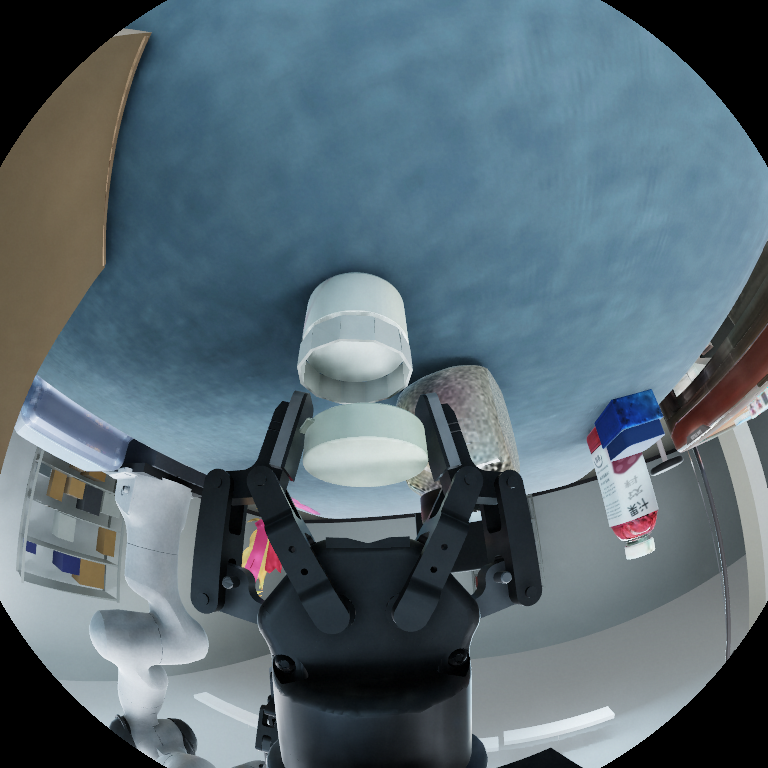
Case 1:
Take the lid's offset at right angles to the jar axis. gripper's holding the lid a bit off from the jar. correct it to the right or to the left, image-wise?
to the left
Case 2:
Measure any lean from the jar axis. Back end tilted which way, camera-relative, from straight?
Toward the camera.
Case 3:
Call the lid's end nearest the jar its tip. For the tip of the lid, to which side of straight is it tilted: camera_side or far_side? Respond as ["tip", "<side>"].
["tip", "far_side"]
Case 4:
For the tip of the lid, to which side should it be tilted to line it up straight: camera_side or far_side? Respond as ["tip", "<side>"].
["tip", "camera_side"]
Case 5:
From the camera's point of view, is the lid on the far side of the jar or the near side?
The far side
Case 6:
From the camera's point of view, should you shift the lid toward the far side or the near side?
The near side
